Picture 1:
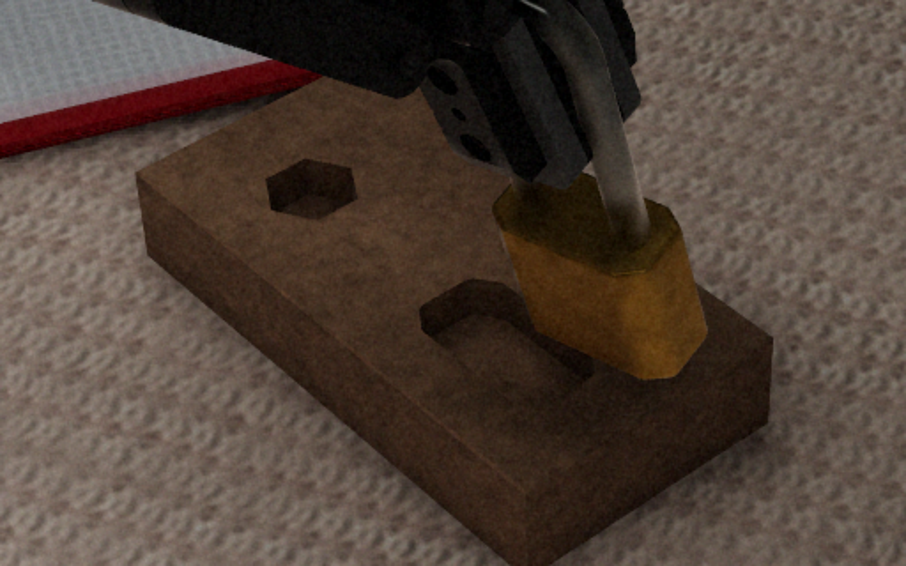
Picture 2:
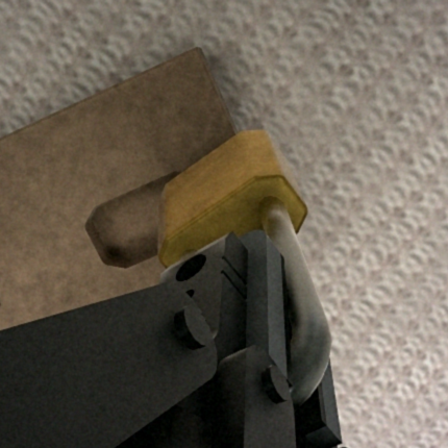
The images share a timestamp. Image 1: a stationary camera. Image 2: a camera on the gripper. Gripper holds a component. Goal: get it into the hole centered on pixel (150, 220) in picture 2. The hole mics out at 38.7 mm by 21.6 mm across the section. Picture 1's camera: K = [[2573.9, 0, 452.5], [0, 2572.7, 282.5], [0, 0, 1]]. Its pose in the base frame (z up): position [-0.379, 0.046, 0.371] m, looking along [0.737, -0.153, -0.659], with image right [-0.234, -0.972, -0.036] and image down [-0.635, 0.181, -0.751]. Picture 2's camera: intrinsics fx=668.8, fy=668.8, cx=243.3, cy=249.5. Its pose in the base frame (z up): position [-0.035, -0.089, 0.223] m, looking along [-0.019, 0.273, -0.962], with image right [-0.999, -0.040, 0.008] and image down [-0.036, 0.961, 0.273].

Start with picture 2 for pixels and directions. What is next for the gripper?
Swing the component's back end 5° left and 13° up in the image, pivoting on its leading end. Turn it 12° clockwise, as seen from its back end. Shift the component 22.8 mm left and 15.5 mm down in the image. Then slide it straight in.

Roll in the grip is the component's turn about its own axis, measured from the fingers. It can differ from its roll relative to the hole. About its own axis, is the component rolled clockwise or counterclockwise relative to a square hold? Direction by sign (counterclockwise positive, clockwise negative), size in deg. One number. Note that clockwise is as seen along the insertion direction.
+1
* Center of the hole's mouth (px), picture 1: [505, 339]
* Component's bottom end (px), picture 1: [616, 323]
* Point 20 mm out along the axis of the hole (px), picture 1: [503, 264]
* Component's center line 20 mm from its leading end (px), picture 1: [596, 256]
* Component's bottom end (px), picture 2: [222, 182]
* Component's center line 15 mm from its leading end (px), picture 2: [227, 205]
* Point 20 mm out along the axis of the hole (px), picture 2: [140, 237]
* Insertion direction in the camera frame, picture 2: [-0.01, -0.27, 0.96]
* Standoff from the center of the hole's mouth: 19.8 mm
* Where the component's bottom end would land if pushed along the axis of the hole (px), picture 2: [224, 170]
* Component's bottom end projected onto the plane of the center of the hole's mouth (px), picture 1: [615, 398]
